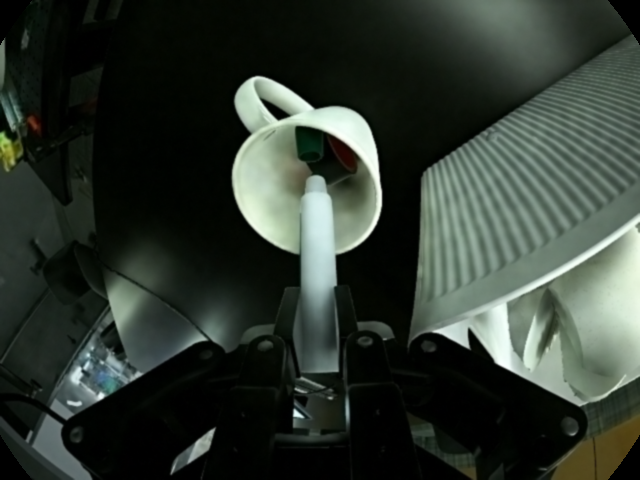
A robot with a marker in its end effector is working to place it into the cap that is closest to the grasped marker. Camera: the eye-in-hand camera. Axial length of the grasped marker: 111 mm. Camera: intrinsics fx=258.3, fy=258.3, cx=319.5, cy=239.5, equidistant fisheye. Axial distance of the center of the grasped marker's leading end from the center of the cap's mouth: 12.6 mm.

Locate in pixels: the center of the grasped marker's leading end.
(315, 171)
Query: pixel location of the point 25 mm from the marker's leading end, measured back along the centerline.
(316, 205)
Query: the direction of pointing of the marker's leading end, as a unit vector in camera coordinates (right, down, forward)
[-0.03, -0.90, 0.44]
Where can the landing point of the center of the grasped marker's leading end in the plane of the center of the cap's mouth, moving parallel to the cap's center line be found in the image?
(314, 153)
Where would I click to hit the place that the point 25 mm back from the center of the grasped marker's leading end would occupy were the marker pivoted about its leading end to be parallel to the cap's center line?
(316, 211)
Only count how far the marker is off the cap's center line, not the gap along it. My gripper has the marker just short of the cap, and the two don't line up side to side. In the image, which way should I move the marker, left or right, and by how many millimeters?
Left, 3 mm
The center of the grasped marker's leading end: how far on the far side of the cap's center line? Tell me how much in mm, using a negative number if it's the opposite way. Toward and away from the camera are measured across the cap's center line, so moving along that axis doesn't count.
-4
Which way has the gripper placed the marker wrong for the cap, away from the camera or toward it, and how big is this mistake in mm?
Toward the camera, 4 mm.
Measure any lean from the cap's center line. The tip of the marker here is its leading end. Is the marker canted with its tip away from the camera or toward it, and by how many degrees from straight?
Tip away from the camera, 16.9°
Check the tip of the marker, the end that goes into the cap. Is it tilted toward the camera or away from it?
Away from it
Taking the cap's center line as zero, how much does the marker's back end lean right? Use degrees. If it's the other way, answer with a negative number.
-0.7
